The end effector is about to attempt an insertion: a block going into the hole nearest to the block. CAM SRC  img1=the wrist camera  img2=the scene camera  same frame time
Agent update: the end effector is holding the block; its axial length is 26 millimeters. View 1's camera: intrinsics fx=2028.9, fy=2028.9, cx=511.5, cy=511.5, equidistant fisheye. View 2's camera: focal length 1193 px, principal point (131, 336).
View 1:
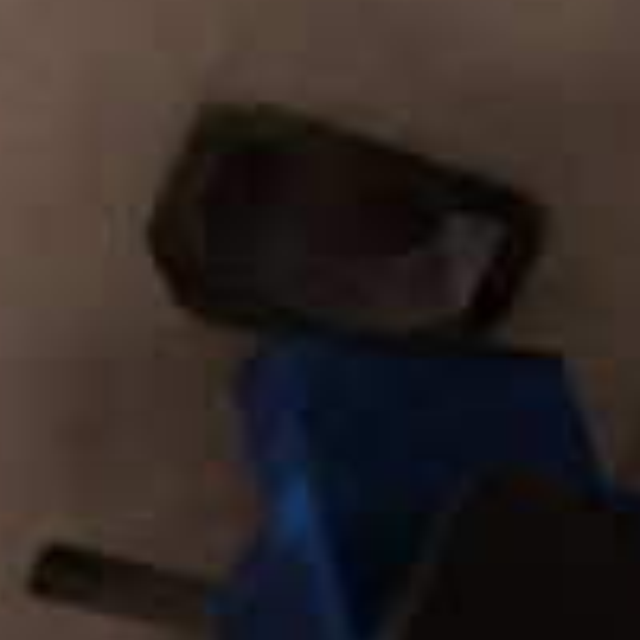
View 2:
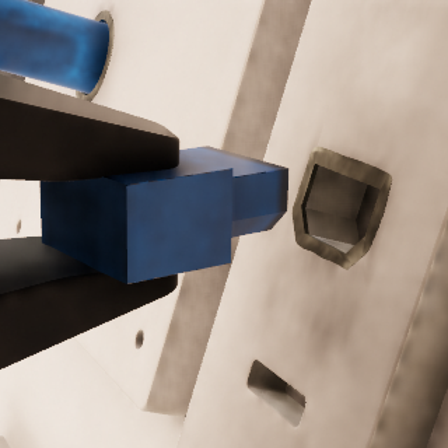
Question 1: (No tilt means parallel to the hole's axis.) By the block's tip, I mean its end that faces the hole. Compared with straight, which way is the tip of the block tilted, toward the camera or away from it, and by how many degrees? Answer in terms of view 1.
Toward the camera, 21.9°
